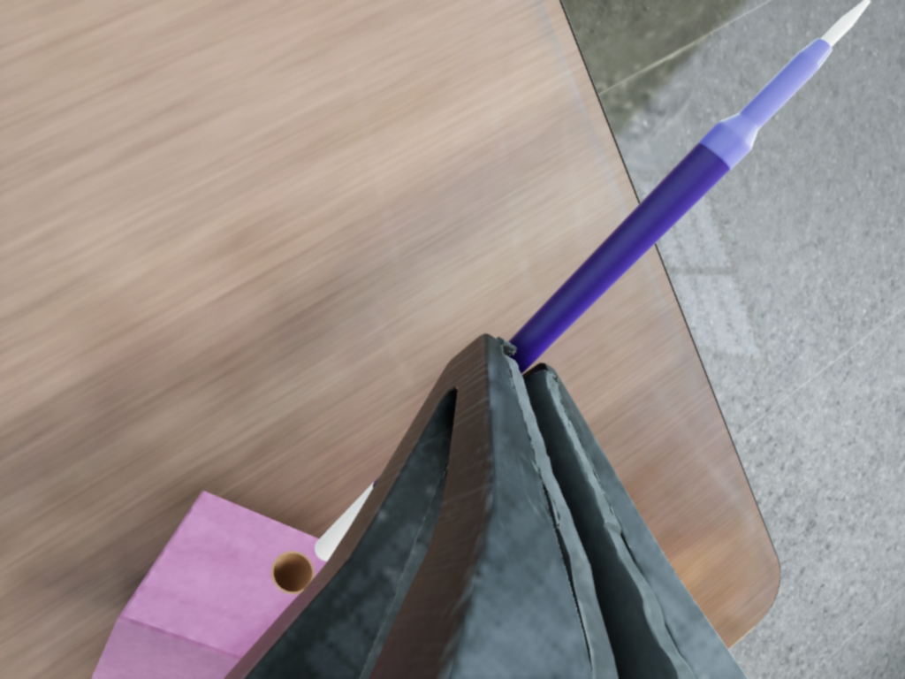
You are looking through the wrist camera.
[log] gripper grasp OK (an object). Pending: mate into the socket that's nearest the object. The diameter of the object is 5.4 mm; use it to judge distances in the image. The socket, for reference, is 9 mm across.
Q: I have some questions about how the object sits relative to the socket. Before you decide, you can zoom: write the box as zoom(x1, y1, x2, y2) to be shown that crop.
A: zoom(250, 490, 360, 600)
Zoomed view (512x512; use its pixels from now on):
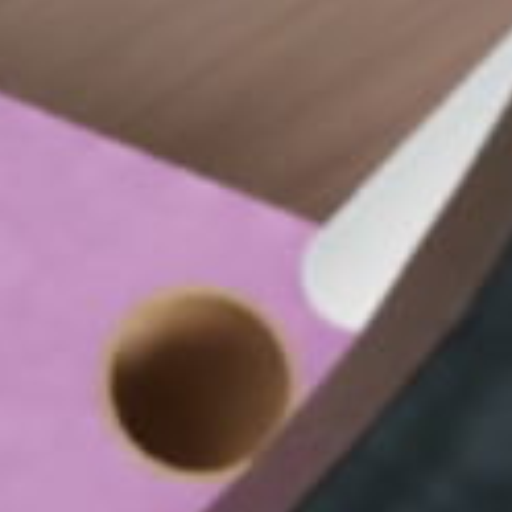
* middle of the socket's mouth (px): [201, 381]
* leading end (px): [352, 275]
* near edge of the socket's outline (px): [145, 454]
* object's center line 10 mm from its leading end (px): [450, 177]
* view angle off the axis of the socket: 33°
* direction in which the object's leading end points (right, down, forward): [-0.59, 0.67, 0.45]
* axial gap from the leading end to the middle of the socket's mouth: 0.009 m
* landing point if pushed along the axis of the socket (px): [283, 366]
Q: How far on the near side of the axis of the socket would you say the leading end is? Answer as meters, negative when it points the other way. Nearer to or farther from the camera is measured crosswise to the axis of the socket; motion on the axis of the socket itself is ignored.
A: -0.003
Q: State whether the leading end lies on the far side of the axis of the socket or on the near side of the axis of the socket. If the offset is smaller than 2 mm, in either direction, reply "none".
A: far side
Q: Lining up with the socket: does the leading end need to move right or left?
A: left
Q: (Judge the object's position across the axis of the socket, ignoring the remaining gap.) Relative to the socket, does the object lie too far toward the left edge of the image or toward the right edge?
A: It lies too far toward the right edge.
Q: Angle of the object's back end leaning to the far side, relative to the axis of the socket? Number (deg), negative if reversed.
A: -1
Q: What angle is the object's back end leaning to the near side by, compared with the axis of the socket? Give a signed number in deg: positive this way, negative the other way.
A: 1
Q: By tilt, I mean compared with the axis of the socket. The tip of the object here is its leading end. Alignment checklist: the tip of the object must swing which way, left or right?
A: right
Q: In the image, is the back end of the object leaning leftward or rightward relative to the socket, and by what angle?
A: Rightward, 5°
